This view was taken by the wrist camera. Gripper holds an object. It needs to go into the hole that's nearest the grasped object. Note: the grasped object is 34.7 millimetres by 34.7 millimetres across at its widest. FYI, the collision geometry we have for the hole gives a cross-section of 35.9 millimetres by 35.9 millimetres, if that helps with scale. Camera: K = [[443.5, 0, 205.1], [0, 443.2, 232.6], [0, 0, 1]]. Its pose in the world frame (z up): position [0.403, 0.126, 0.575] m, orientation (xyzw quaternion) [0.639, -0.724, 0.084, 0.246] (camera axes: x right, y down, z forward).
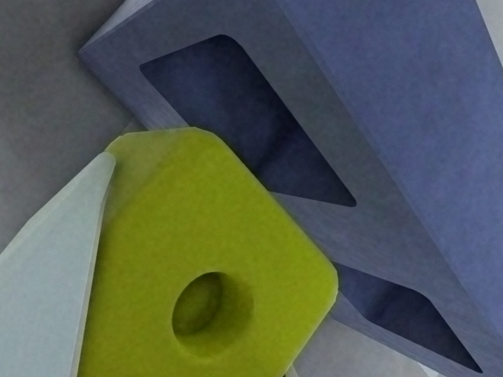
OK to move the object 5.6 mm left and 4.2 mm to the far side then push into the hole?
Yes. It's already straight, so go ahead.

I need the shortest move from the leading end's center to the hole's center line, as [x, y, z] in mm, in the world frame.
[2.4, 2.2, -6.2]

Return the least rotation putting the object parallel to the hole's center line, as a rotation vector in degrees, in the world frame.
[-1, -1, 0]

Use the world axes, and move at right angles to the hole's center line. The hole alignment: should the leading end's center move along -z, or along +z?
-z

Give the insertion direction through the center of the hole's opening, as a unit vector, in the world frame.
[0.67, -0.74, 0.00]

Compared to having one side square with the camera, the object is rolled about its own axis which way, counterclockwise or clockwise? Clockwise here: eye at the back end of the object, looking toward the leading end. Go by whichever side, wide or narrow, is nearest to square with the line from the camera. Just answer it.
clockwise
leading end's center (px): [228, 197]
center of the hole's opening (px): [239, 131]
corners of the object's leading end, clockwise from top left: [123, 128], [211, 117], [354, 281], [237, 240]
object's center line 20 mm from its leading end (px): [152, 293]
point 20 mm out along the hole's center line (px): [169, 217]
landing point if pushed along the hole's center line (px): [269, 145]
